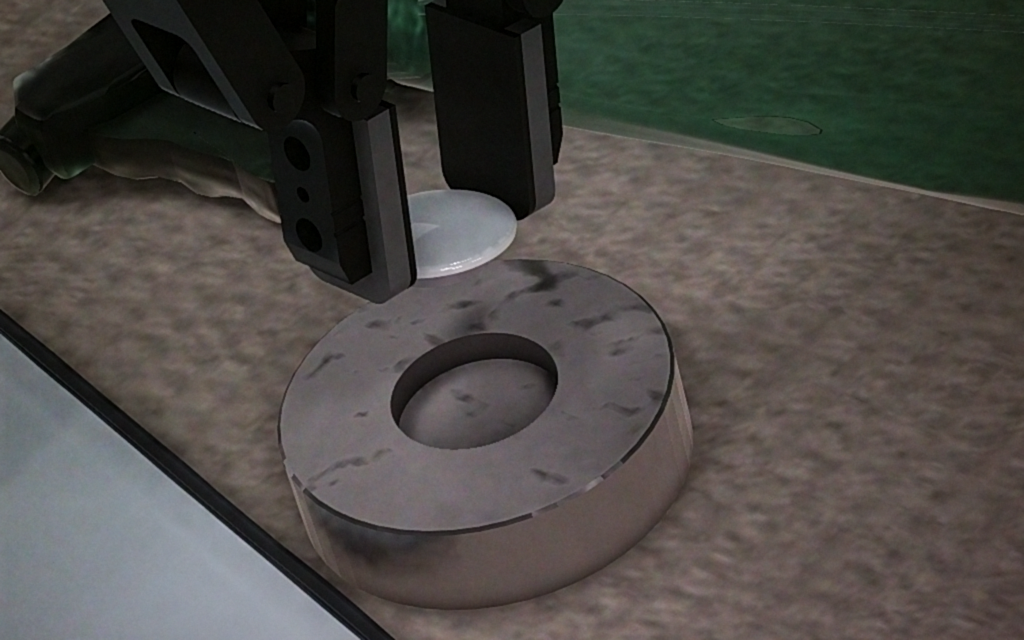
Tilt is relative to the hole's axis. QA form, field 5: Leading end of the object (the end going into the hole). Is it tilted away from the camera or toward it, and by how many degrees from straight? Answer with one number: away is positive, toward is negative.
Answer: -10°

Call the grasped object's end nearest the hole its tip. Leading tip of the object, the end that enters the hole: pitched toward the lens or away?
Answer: Toward the lens

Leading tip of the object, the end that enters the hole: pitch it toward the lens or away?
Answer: Away

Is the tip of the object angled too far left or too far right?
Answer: Too far left

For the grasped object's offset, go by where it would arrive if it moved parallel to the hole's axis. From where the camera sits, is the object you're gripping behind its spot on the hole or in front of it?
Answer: Behind

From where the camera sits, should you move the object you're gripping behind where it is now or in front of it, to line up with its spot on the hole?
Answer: In front

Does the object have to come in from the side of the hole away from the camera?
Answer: Yes
